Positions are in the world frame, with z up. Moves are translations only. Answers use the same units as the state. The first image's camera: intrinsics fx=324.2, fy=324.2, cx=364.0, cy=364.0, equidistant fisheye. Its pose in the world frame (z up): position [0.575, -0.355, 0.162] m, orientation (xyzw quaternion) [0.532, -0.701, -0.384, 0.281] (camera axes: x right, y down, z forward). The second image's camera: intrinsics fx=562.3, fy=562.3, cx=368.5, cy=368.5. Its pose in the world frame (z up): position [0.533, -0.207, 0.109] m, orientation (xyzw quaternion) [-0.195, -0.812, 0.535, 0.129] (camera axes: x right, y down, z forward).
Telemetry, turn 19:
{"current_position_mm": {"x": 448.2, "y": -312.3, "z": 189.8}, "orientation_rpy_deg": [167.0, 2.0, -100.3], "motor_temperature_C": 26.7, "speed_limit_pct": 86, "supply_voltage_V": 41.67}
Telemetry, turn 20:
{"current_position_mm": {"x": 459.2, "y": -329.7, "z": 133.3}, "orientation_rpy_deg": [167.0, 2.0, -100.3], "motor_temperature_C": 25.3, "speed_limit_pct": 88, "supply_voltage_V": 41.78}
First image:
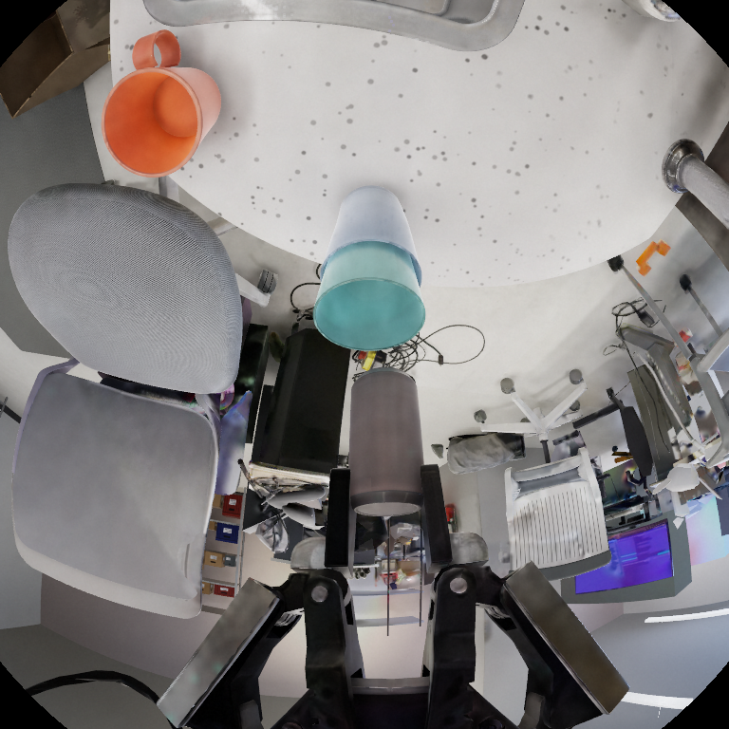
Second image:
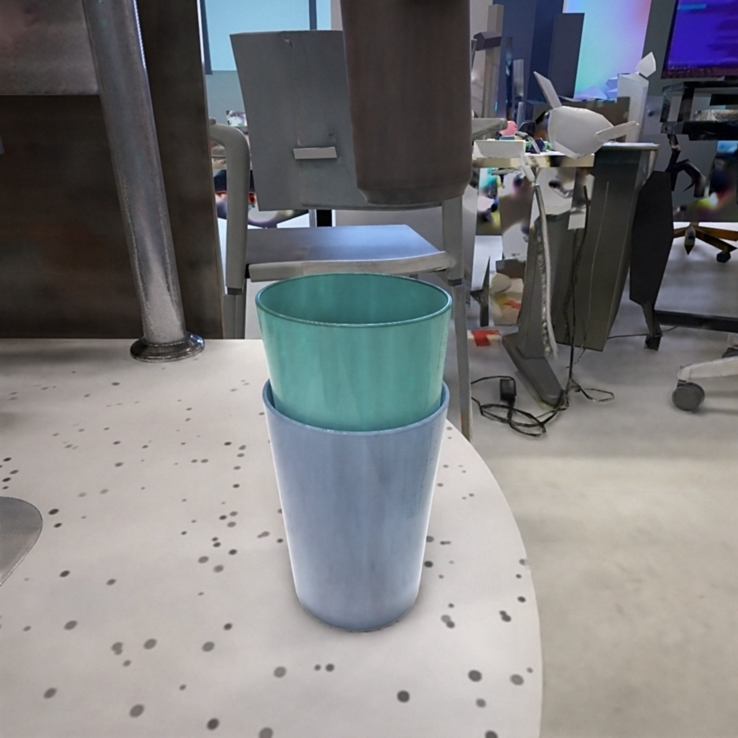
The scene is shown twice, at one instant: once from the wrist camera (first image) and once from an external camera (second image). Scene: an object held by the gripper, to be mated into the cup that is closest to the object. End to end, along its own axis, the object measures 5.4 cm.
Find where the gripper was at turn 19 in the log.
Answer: {"x": 448.2, "y": -312.3, "z": 189.8}

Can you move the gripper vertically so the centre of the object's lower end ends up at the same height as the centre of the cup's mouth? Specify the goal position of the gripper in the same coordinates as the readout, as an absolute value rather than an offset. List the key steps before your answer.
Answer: Now at {"x": 459.2, "y": -329.7, "z": 133.3}
Move by {"x": 0.0, "y": 0.0, "z": -22.2}
x: 459.2 + 0.0 = 459.2
y: -329.7 + 0.0 = -329.7
z: 133.3 - 22.2 = 111.1
Answer: {"x": 459.2, "y": -329.7, "z": 111.1}
